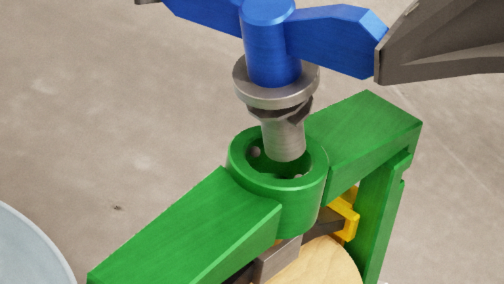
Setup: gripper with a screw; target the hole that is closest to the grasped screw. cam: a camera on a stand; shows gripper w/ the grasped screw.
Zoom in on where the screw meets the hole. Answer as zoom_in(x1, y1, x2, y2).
zoom_in(160, 30, 380, 250)
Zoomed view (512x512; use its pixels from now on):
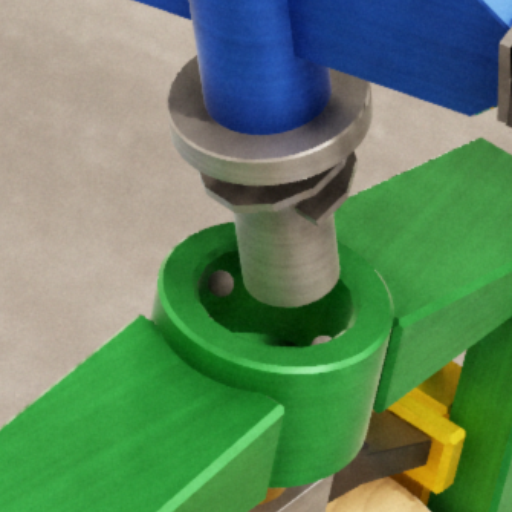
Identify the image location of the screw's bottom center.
(292, 282)
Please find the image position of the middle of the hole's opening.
(277, 292)
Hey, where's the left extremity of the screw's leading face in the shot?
(244, 280)
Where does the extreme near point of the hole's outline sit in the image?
(266, 342)
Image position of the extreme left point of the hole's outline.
(197, 276)
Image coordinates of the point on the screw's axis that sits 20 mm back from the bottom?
(276, 160)
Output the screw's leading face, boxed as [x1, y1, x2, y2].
[244, 248, 340, 316]
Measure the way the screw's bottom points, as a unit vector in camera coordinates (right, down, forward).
[0.11, 0.73, 0.68]
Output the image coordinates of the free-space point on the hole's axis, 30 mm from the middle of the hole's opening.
(316, 96)
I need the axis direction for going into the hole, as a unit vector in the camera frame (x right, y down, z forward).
[-0.14, 0.78, 0.61]
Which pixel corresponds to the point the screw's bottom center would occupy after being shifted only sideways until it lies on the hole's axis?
(282, 266)
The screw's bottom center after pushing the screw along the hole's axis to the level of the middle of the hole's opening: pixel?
(287, 307)
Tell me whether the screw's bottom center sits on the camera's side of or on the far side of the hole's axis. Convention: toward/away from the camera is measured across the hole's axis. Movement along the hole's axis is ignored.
Camera's side
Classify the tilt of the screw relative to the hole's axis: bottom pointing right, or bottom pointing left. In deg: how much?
14° right
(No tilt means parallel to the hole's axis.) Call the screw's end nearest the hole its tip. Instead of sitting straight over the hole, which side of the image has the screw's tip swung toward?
Right
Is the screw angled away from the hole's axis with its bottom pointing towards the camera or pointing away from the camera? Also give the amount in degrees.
7° away
